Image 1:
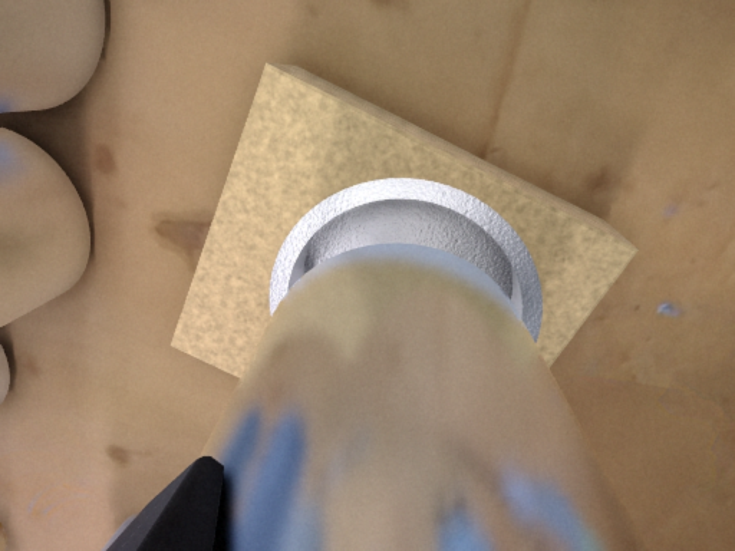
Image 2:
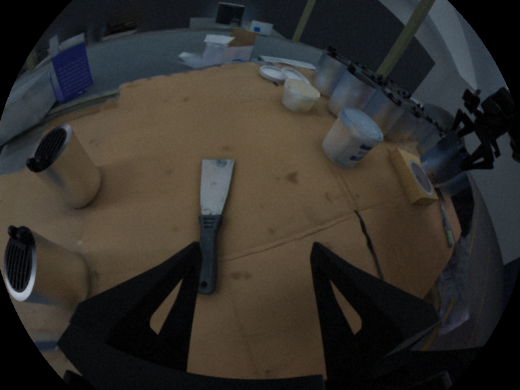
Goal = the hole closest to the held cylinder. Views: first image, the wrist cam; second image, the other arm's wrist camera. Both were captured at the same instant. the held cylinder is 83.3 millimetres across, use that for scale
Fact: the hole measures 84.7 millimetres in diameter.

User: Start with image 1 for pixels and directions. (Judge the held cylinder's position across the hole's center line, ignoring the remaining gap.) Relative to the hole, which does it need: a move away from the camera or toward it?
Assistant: toward
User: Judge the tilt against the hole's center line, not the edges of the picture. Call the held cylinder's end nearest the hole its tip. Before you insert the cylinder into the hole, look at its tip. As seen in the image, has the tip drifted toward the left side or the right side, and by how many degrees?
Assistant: The left side, 5 degrees
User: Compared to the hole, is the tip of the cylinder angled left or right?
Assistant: Left.
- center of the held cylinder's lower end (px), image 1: [394, 368]
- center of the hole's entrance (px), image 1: [400, 314]
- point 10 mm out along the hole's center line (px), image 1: [398, 327]
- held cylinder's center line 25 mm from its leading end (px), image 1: [395, 418]
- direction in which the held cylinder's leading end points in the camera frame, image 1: [0.05, -0.37, 0.93]
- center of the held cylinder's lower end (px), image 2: [429, 171]
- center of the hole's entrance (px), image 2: [421, 177]
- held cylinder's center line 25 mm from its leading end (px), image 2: [437, 166]
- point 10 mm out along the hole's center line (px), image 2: [424, 174]
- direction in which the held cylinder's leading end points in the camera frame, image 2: [-0.30, 0.42, 0.86]
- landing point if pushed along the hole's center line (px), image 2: [421, 177]
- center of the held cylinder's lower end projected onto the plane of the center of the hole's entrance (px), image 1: [400, 329]
